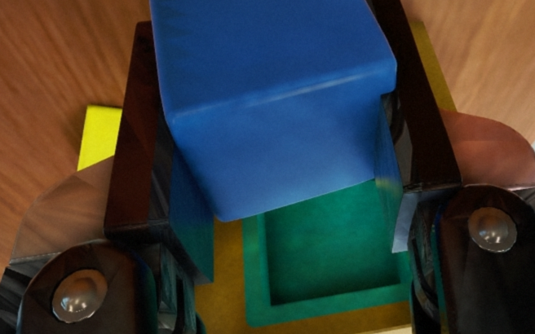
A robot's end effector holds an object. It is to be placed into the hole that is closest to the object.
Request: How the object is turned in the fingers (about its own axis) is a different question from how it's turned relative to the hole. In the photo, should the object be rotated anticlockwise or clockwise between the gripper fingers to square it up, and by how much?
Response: It should be rotated 9° clockwise between the fingers.
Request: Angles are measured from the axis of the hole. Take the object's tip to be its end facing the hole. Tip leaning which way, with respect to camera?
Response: Toward the camera.
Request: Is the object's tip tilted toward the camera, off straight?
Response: Yes.
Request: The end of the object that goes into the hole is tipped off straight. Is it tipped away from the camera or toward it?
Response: toward
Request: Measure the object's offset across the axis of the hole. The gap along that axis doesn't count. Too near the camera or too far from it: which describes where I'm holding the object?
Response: Too far from it.
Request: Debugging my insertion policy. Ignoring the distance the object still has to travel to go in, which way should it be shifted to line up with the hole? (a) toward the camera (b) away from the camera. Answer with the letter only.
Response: a
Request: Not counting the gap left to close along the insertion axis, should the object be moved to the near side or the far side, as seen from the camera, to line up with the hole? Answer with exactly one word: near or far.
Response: near
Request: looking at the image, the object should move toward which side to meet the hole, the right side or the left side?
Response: the right side
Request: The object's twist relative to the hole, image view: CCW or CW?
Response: CCW
